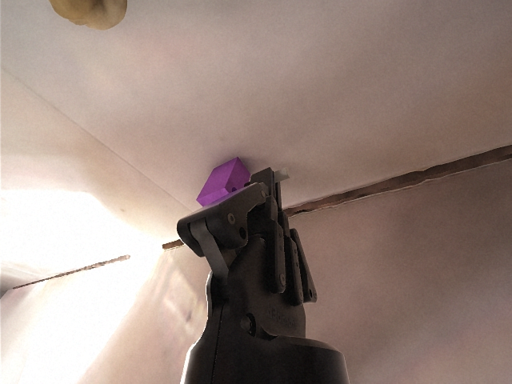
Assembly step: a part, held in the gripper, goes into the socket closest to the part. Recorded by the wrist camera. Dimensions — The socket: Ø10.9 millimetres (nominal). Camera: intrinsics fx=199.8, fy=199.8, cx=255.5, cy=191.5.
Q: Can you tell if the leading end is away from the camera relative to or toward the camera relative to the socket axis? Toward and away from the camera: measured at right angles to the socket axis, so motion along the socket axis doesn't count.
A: Toward
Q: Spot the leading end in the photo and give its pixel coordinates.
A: [246, 188]
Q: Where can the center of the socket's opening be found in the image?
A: [235, 192]
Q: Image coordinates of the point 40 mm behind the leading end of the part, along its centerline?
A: [283, 173]
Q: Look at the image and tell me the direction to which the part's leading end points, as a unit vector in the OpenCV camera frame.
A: [-0.84, 0.32, 0.44]
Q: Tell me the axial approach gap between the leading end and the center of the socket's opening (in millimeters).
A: 16.0 mm
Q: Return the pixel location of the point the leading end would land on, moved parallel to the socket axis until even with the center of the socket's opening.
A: [233, 193]
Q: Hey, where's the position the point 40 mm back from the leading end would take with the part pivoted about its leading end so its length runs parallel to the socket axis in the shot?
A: [283, 173]
